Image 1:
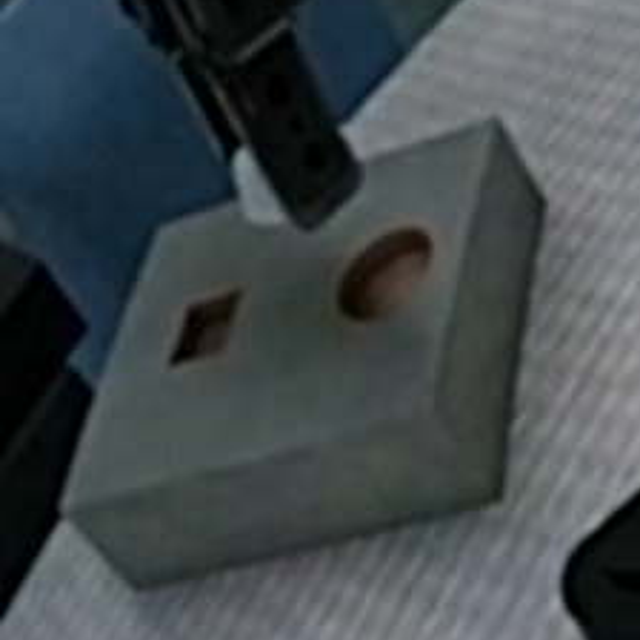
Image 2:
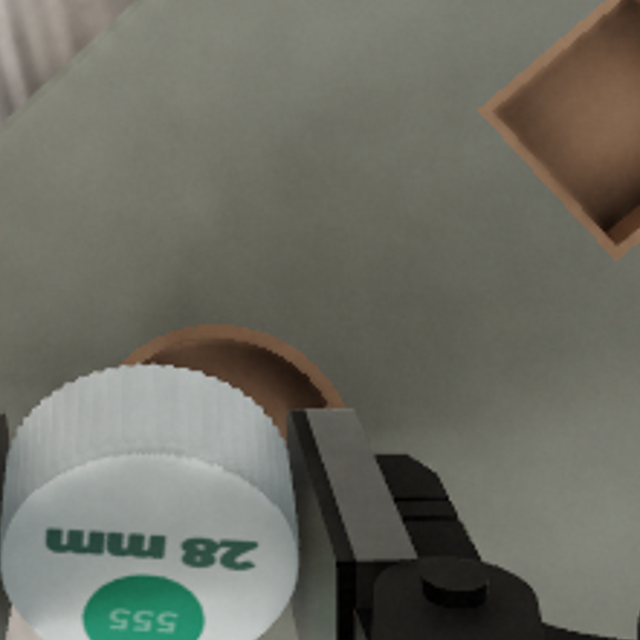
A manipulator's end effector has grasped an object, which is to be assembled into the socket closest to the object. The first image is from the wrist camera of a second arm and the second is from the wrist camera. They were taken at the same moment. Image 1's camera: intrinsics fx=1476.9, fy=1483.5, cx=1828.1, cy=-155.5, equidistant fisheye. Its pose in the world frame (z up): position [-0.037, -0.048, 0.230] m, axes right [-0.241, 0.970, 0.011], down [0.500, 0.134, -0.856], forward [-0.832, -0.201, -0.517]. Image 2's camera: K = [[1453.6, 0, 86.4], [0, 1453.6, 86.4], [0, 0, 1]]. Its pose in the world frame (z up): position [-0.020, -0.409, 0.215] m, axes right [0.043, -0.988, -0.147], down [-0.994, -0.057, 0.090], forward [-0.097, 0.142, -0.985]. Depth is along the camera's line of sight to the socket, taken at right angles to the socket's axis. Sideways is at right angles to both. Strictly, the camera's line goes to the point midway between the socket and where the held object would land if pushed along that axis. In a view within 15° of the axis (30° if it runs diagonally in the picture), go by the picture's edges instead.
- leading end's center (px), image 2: (147, 478)
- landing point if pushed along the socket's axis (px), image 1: (371, 304)
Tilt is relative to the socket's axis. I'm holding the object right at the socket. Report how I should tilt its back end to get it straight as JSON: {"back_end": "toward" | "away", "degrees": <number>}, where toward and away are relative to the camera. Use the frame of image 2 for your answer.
{"back_end": "toward", "degrees": 19}
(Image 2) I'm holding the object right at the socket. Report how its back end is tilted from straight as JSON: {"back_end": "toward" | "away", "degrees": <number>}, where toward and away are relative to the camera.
{"back_end": "away", "degrees": 19}
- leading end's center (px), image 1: (302, 199)
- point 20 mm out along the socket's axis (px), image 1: (342, 208)
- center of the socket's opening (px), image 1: (384, 272)
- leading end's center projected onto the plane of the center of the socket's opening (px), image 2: (173, 391)
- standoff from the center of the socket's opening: 0.0319 m
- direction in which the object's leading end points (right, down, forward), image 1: [0.03, 0.99, 0.16]
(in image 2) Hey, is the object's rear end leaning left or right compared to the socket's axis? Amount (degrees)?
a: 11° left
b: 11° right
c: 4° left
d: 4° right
b
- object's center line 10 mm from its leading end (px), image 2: (148, 546)
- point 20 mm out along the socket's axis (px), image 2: (209, 518)
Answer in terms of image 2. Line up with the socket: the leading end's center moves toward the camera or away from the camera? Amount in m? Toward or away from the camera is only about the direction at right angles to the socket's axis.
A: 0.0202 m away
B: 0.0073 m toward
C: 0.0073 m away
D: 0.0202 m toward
C
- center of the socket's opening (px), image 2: (219, 459)
